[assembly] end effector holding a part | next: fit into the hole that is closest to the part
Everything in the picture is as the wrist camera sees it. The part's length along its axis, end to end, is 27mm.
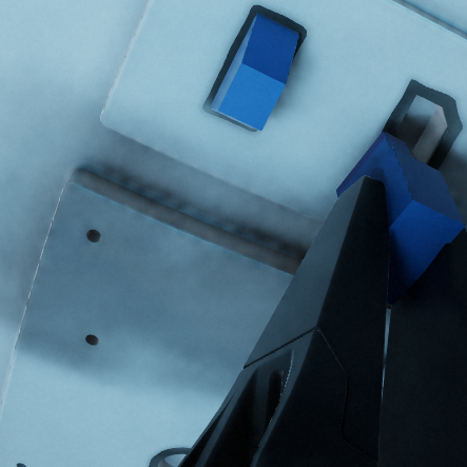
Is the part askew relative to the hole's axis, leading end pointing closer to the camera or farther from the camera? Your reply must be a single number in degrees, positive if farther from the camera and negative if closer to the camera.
-9

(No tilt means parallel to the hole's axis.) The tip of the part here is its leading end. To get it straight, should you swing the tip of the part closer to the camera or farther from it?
farther

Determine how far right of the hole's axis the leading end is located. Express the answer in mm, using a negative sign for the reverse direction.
-10.1

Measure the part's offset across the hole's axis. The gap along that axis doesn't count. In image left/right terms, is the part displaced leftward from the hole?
Yes
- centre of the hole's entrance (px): (415, 141)
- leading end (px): (374, 169)
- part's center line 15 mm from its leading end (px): (388, 214)
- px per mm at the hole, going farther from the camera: 4.2
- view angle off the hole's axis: 26°
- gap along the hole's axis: 6.9 mm
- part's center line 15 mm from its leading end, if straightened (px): (386, 203)
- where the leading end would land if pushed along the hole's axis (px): (369, 155)
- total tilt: 9°
